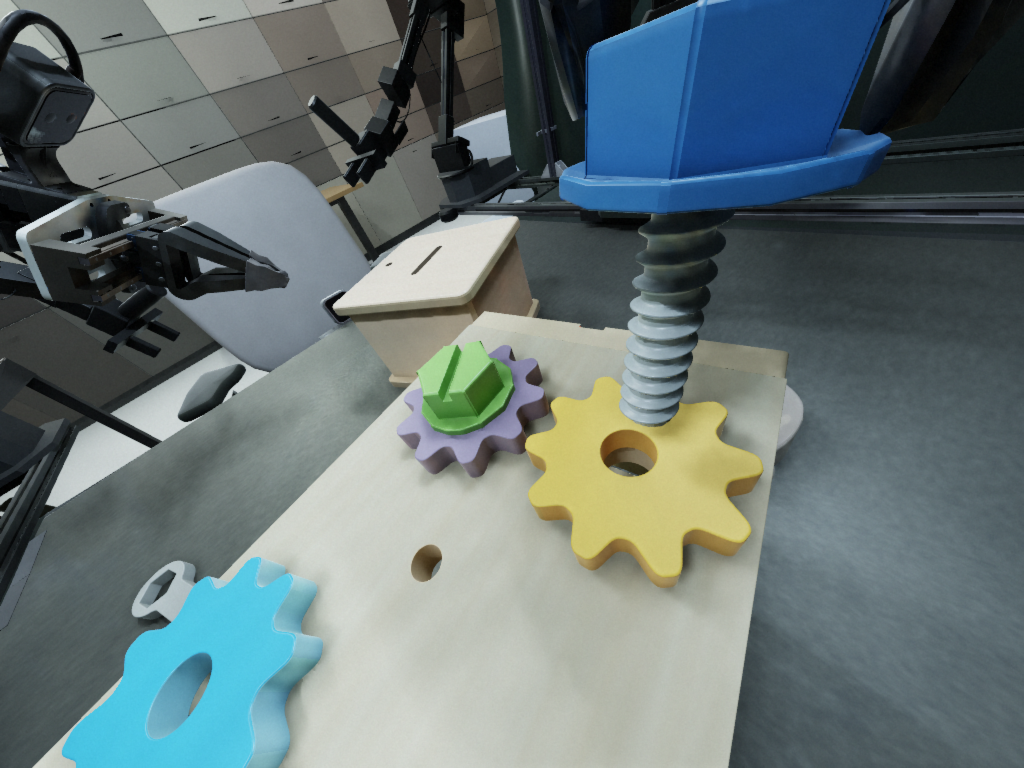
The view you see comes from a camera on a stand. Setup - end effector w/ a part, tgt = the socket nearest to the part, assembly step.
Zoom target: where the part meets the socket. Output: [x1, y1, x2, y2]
[470, 160, 860, 550]
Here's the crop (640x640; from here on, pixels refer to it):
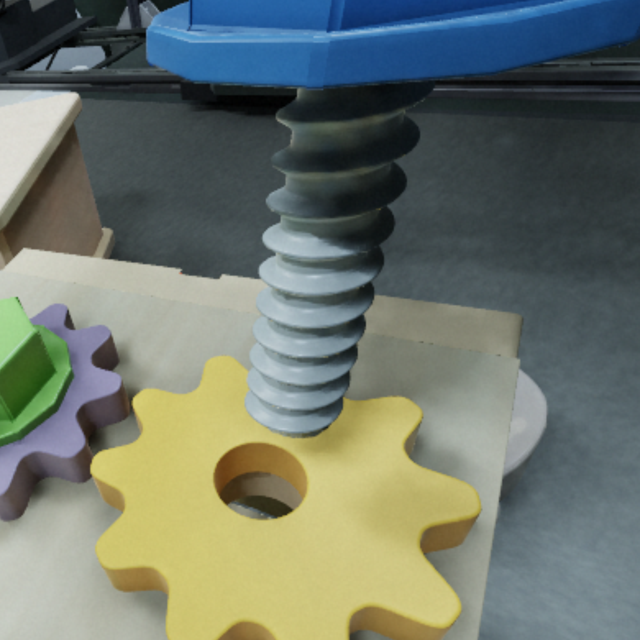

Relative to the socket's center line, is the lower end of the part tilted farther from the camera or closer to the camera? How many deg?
Closer, 7 degrees

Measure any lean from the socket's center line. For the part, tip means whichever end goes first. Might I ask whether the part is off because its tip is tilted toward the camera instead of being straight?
Yes

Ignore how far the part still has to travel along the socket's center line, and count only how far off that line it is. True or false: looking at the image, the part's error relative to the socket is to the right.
True

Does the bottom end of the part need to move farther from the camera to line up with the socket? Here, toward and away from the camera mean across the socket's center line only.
No

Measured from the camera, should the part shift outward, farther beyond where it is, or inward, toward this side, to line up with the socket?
Inward

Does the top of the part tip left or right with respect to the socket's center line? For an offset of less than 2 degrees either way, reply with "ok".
Right

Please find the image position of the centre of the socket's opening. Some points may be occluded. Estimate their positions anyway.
(259, 478)

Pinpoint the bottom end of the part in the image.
(287, 411)

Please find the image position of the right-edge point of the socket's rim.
(307, 481)

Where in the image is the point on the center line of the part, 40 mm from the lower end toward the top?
(349, 82)

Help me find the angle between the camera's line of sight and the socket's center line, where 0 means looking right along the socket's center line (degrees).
31 degrees

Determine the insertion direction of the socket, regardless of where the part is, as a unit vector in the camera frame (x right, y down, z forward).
[0.28, 0.68, 0.68]

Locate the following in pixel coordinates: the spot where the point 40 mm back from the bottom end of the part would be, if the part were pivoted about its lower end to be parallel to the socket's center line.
(295, 109)

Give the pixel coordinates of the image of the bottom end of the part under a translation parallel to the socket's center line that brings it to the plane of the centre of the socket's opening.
(285, 464)
